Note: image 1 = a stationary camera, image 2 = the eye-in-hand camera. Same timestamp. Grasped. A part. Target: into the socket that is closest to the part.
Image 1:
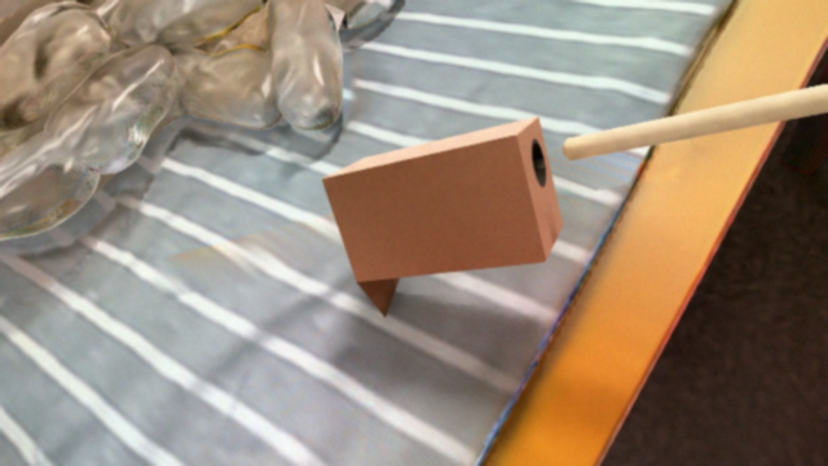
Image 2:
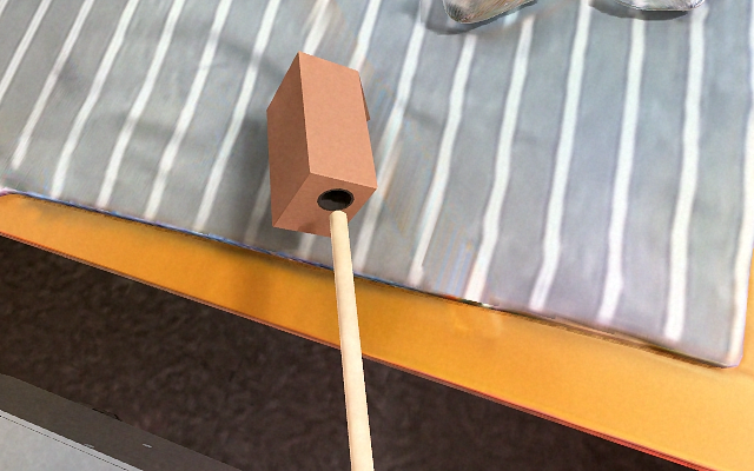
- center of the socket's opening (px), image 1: (539, 163)
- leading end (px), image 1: (564, 150)
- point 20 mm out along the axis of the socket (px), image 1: (640, 143)
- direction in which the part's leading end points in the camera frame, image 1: [-0.86, 0.12, 0.50]
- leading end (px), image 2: (337, 213)
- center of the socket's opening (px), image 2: (335, 200)
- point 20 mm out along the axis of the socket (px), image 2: (343, 261)
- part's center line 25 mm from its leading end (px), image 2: (345, 295)
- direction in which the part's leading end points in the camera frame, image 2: [-0.11, -0.83, 0.55]
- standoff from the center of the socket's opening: 5.8 mm
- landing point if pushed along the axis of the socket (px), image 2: (335, 195)
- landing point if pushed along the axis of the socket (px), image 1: (536, 156)

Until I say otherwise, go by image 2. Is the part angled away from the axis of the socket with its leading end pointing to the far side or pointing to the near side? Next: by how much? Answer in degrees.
1° to the far side

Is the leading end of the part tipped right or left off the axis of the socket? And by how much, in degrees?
1° right

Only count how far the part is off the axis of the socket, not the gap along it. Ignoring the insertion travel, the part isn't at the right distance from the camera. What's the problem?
It's too close to the camera.

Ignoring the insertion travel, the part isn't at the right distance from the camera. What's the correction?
Move it farther from the camera.

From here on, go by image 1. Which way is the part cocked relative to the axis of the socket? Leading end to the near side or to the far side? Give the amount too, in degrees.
1° to the far side

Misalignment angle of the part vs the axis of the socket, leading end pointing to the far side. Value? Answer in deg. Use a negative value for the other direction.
+1
